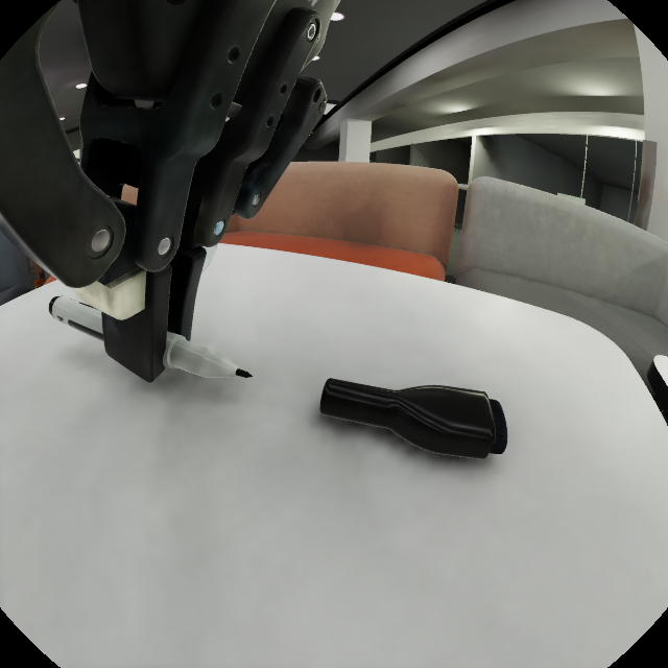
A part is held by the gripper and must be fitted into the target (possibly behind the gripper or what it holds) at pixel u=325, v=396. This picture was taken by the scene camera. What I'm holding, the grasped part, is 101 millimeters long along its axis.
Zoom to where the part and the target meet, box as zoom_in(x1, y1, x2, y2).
zoom_in(180, 260, 390, 470)
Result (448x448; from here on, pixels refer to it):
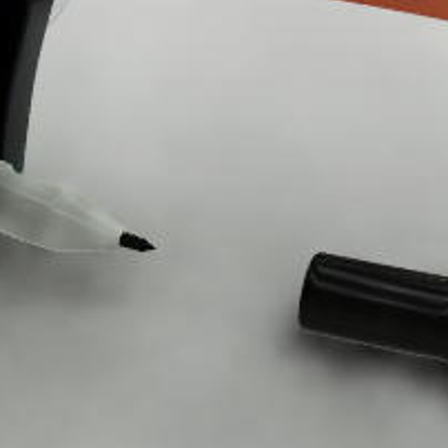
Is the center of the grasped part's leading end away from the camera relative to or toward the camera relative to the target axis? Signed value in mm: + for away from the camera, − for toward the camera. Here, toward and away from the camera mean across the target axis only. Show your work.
Leading end at [156, 249], target at [309, 290]
Gap along the axis ≈ 20.0 mm
Pushed straight in, it lands at [305, 284]
Its miss has a component of 5.5 px toward the camera
Scale that way ≈ 1.67 px/mm
Offset = 5.5 / 1.67 = 3.3 mm
=> -3.3
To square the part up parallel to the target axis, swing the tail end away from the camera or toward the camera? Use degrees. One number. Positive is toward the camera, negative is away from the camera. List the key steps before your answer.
Leading end at [156, 249]
20 mm back along its center line: [28, 209]
If it were straight, that would be at [36, 217]
The difference has a component of 10.6 px toward the camera
At about 4.21 px/mm, that's 10.6 / 4.21 = 2.5 mm
Its tail end leans asin(2.5 / 20) = 7° that way, so its leading end points away from the camera
=> -7
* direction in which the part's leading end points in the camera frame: [0.97, 0.23, -0.10]
